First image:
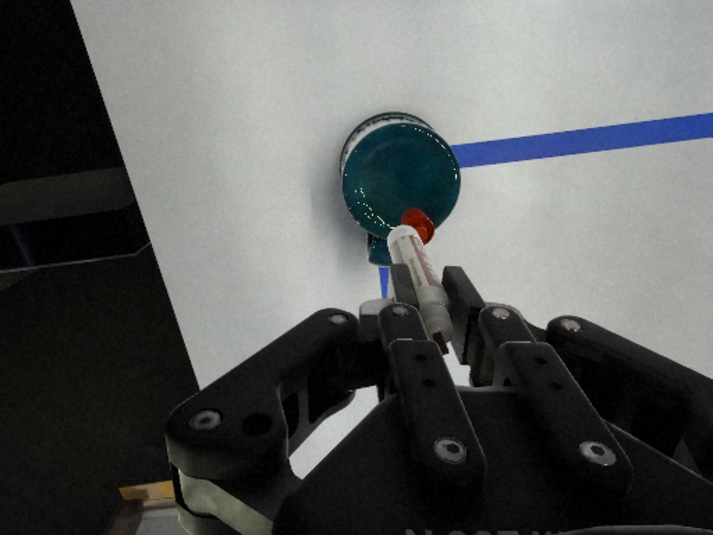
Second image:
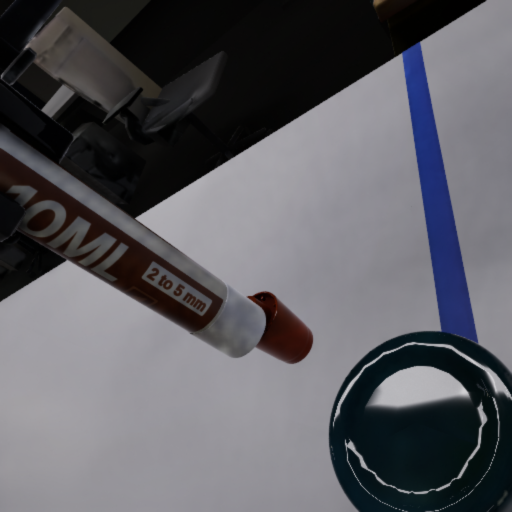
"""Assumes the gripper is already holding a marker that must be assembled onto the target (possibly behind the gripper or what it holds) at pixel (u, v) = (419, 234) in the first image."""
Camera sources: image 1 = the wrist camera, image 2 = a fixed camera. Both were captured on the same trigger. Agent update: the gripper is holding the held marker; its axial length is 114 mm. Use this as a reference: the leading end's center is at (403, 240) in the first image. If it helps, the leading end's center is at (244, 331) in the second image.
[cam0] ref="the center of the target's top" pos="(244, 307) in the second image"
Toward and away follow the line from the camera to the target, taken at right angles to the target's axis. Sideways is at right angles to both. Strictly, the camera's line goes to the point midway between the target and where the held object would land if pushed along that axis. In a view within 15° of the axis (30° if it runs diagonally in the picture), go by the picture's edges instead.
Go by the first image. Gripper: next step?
Shift the marker 9.5 mm to the right. Then push it straight on.
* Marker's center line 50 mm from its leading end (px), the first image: (415, 274)
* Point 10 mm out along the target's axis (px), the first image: (422, 240)
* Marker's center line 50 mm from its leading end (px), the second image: (108, 242)
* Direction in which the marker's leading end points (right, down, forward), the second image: [0.66, 0.53, 0.54]
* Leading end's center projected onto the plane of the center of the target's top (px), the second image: (245, 331)
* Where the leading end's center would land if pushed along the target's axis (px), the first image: (403, 240)
